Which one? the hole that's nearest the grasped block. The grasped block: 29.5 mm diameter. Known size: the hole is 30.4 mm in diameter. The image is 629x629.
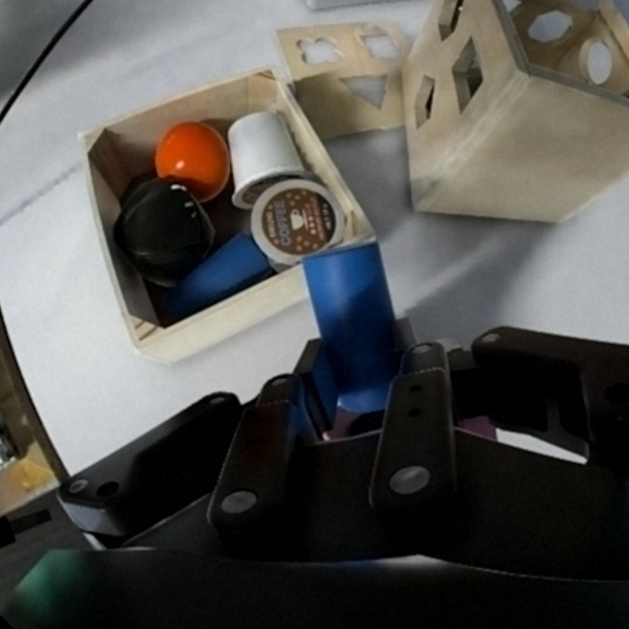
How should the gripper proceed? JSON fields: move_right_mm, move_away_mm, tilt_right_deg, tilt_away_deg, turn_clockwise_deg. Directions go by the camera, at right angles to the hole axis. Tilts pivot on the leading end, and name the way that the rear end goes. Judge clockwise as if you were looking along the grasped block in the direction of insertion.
{"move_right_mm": 0.4, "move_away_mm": -2.2, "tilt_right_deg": 0, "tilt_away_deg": 0, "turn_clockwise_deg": 0}
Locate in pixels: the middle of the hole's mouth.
(385, 424)
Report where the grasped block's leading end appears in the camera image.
(375, 394)
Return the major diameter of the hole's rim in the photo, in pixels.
76
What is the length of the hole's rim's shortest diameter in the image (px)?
36
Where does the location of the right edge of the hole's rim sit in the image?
(421, 414)
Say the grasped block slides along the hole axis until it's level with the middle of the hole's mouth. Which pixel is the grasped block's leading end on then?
(383, 422)
